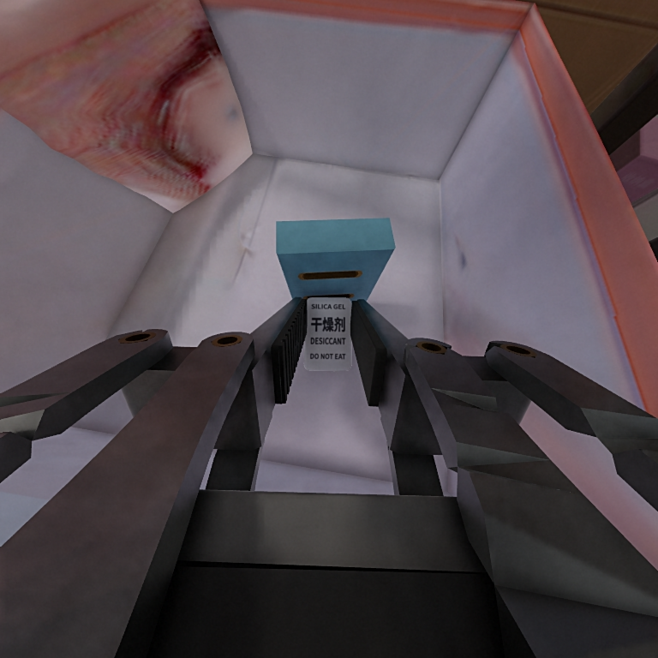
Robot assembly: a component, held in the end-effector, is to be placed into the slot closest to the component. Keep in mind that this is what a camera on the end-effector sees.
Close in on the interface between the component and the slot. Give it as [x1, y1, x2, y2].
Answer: [270, 250, 400, 380]
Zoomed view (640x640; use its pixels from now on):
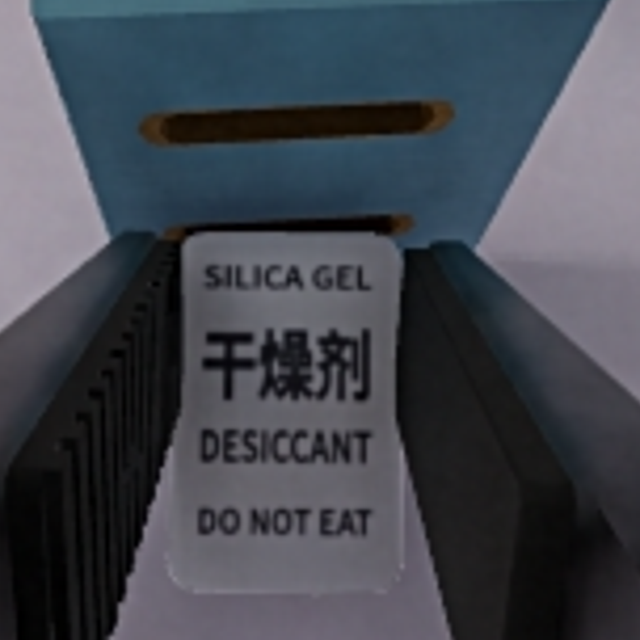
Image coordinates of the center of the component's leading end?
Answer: x=289, y=231
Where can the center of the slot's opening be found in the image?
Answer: x=289, y=230
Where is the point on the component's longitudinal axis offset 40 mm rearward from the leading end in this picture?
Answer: x=284, y=550
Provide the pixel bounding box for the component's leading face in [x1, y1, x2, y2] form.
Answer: [185, 226, 391, 237]
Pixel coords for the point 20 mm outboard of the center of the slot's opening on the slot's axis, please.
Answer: x=301, y=372
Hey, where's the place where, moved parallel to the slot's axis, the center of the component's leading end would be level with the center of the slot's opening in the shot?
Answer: x=287, y=210
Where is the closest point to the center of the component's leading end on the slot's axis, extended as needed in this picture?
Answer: x=291, y=251
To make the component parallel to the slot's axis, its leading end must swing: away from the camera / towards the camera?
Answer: Away
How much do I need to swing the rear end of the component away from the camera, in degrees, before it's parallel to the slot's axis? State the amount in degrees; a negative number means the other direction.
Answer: -8
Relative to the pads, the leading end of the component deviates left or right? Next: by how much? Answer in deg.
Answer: Left, 1°
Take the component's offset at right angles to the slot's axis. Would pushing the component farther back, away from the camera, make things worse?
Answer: No
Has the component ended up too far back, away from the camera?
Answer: No
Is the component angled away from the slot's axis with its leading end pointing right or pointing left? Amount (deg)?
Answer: Right, 5°
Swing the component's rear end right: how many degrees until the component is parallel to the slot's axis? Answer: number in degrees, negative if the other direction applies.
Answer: +5
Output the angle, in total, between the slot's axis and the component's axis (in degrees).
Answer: 9°
